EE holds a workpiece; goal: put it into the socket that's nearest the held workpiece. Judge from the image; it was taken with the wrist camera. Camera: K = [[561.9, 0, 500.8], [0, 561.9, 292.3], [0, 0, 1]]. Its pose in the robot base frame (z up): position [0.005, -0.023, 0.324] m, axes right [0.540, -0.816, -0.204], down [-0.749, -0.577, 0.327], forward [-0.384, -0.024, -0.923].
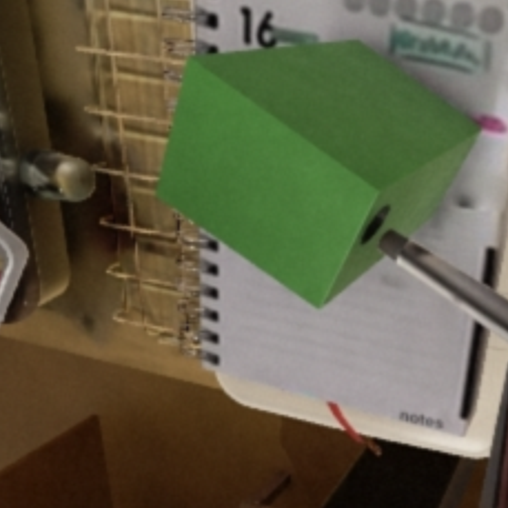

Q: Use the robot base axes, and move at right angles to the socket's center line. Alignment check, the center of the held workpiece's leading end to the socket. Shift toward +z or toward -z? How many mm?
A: -z, 6.2 mm
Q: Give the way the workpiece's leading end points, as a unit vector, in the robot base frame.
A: [-0.03, 1.00, -0.01]
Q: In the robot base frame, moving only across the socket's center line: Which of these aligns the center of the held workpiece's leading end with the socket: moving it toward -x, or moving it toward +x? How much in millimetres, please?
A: -x, 0.9 mm
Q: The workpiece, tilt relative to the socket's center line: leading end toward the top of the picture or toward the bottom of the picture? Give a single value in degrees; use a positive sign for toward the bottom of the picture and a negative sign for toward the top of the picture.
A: 2
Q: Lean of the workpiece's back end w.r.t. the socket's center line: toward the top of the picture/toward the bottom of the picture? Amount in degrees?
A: Up, 2°
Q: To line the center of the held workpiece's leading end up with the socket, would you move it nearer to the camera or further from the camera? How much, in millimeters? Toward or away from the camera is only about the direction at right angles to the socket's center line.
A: Can't tell exactly from this view: somewhere between 1.0 mm nearer and 12.0 mm further. A closer look or another angle would help.
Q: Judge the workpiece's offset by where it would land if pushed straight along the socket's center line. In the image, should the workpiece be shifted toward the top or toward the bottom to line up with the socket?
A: Toward the top
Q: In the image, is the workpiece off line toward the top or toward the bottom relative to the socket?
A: Toward the bottom
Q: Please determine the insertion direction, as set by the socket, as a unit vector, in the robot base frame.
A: [0.00, 1.00, 0.00]
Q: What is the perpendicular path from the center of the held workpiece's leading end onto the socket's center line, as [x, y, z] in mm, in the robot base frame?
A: [-0.9, 0.0, -6.2]
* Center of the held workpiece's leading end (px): [383, 237]
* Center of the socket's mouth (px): [375, 224]
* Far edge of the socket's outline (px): [379, 227]
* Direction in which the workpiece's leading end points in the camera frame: [-0.83, -0.55, 0.00]
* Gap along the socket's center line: 5.5 mm
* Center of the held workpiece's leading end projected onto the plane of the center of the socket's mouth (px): [368, 226]
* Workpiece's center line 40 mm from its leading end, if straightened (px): [495, 316]
